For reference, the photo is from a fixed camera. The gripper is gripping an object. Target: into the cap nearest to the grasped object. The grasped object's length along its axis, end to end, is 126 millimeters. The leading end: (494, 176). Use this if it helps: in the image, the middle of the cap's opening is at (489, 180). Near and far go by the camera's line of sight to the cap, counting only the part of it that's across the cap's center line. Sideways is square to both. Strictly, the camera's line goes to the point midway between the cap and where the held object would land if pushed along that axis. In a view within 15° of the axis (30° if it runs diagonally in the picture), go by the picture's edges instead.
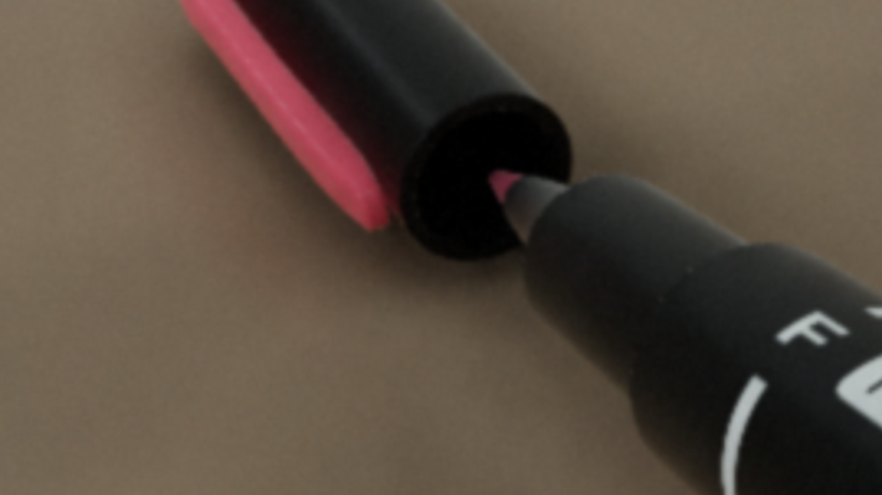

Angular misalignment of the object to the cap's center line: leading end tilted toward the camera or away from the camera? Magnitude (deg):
away, 14°
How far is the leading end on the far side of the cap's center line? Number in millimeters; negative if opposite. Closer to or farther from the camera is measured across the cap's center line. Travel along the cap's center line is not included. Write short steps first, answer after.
Leading end at (494, 176), cap at (489, 180)
Gap along the axis ≈ 2.6 mm
Pushed straight in, it lands at (475, 155)
Its miss has a component of 27.3 px toward the camera
Scale that way ≈ 14.41 px/mm
Offset = 27.3 / 14.41 = 1.9 mm
Answer: -1.9
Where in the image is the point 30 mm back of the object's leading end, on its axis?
(737, 358)
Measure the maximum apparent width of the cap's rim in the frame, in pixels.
155 px
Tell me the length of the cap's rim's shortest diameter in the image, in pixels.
123 px
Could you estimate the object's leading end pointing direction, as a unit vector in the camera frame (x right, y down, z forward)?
[-0.35, -0.24, 0.91]
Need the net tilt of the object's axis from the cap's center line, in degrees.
15°
